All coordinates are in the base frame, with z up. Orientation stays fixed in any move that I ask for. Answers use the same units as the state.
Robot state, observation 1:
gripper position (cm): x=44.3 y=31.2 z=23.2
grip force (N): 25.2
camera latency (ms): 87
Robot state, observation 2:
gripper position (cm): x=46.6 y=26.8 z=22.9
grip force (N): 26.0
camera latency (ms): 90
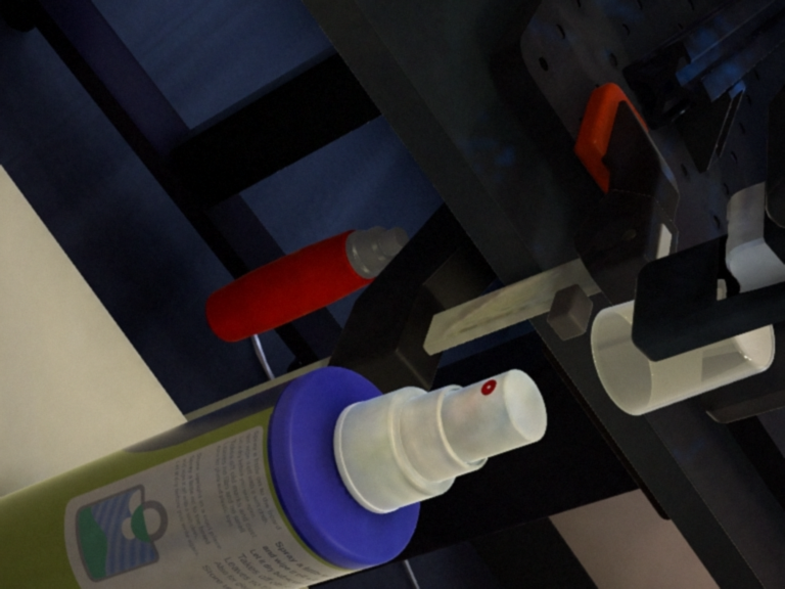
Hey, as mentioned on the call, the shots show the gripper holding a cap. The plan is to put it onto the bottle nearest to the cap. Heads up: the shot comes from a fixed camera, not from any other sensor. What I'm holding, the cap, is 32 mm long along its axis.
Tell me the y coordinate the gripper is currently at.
26.8
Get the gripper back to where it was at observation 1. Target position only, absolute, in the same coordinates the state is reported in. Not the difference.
x=44.3 y=31.2 z=23.2
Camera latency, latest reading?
90 ms
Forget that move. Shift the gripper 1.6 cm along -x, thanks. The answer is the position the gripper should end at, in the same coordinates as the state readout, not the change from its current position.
x=45.0 y=26.8 z=22.9
